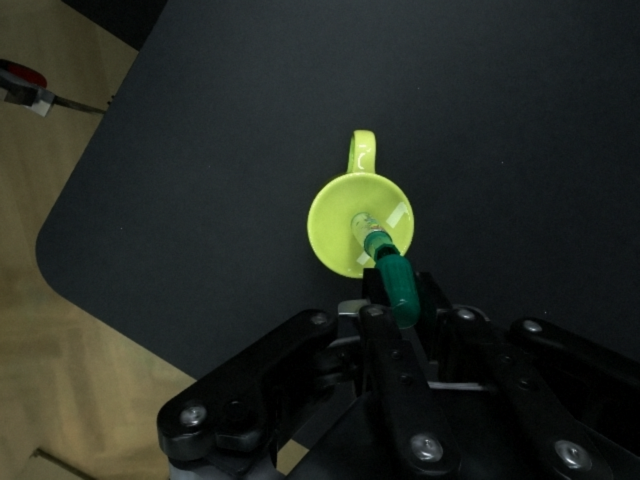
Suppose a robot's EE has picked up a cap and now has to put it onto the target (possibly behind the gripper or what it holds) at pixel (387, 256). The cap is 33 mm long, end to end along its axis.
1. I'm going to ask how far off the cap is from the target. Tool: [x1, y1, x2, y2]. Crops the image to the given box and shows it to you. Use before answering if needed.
[330, 210, 460, 340]
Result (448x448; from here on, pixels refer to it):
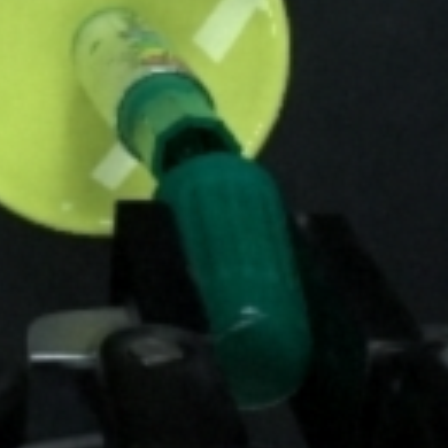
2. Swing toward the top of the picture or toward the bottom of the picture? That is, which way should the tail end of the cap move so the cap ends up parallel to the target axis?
up
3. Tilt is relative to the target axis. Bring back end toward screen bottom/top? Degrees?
Toward screen top, 19°
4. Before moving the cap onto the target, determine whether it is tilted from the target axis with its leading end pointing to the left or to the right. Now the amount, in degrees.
right, 2 degrees
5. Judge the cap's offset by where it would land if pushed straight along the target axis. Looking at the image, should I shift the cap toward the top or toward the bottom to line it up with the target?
Shift it toward the top of the image.
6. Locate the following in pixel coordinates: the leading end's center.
(213, 206)
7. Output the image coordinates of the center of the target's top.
(196, 160)
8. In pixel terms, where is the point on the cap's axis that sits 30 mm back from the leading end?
(245, 353)
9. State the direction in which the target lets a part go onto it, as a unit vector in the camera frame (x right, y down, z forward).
[0.02, -0.17, 0.99]
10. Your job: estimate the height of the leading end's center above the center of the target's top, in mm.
6.2 mm
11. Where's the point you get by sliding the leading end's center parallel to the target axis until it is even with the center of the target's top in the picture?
(205, 195)
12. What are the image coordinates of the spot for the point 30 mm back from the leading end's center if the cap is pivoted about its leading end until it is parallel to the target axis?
(260, 274)
